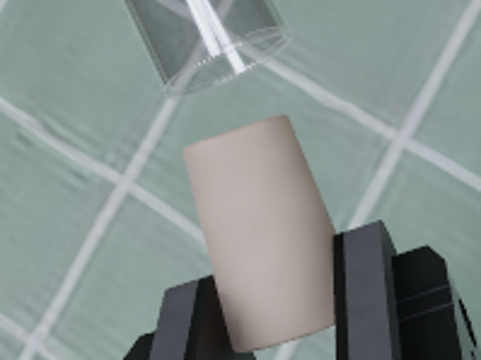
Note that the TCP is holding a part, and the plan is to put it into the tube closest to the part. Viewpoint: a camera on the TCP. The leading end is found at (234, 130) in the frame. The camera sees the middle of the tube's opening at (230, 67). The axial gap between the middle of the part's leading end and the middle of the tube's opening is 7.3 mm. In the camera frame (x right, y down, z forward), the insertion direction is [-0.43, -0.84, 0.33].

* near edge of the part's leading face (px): (232, 129)
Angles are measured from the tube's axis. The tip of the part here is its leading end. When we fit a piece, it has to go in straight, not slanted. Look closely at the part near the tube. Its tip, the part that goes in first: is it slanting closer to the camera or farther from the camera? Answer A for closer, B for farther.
A
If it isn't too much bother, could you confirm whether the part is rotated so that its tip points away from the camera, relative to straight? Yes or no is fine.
No
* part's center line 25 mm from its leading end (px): (293, 309)
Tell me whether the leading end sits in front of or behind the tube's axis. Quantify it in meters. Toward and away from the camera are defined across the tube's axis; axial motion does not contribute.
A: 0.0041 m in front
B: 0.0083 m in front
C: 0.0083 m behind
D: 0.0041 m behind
D
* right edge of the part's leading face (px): (287, 112)
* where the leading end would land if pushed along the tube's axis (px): (211, 83)
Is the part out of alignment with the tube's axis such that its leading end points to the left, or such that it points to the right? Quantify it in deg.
right, 8 degrees
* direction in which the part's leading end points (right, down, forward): [-0.31, -0.93, 0.21]
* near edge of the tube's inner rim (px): (225, 55)
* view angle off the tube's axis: 79 degrees
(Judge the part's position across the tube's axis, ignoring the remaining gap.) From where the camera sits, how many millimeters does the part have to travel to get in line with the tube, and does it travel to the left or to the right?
3.4 mm, to the right
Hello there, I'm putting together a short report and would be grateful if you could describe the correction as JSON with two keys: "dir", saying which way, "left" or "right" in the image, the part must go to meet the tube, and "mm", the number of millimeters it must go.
{"dir": "right", "mm": 3.4}
